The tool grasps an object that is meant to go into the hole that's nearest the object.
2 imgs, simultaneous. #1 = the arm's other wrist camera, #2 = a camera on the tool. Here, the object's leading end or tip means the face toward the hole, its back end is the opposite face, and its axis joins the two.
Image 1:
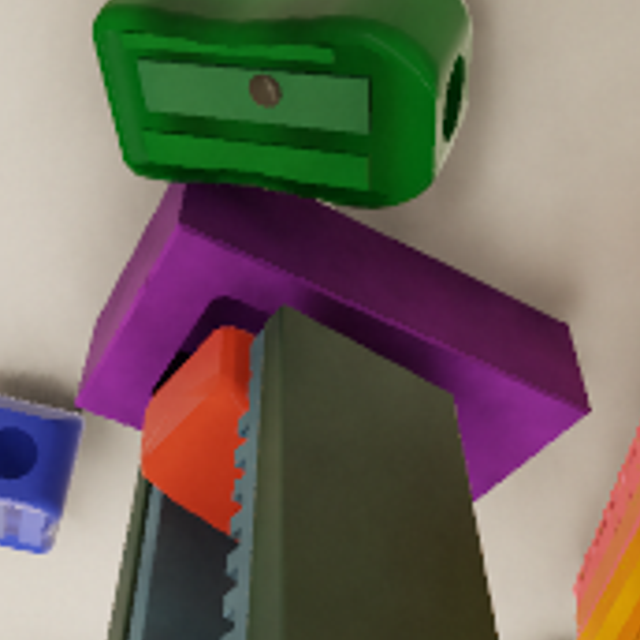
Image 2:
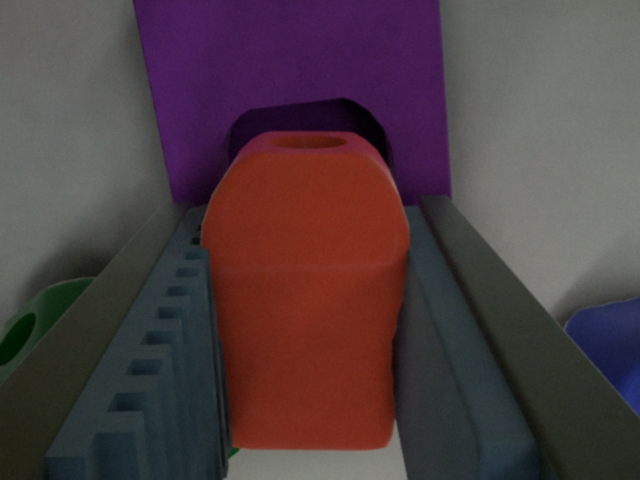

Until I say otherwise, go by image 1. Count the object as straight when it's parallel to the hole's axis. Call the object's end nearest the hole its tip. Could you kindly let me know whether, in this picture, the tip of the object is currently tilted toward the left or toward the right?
The tip is tilted toward the left.
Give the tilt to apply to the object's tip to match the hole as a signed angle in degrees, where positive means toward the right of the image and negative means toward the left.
+2°
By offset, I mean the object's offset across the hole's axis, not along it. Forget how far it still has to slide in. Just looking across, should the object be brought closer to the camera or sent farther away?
farther away
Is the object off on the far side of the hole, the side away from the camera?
No
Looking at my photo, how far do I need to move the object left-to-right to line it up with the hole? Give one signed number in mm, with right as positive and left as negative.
+0.8 mm
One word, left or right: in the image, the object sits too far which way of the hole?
left
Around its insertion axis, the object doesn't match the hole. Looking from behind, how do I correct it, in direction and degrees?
Counter-clockwise by 7°
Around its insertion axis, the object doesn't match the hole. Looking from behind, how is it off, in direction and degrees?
Clockwise by 7°
